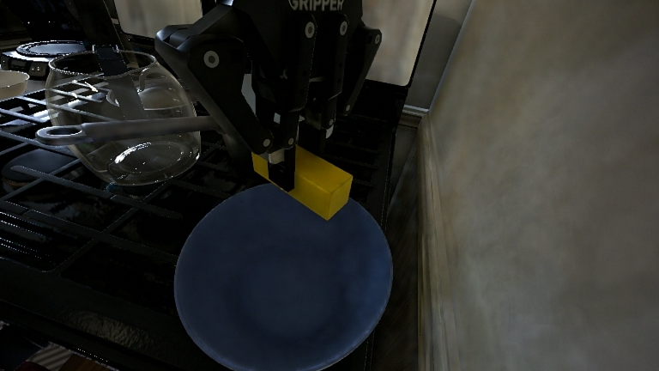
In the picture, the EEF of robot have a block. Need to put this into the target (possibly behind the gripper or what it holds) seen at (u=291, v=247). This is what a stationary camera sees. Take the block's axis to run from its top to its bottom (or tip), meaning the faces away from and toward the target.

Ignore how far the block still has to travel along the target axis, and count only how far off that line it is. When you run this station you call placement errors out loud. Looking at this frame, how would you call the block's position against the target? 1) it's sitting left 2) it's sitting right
2
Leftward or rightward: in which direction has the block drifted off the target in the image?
Rightward
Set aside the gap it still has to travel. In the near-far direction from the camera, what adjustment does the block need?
Move it nearer the camera.
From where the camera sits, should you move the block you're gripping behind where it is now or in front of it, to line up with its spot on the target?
In front
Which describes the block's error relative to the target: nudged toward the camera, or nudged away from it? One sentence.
It's nudged away from the camera.
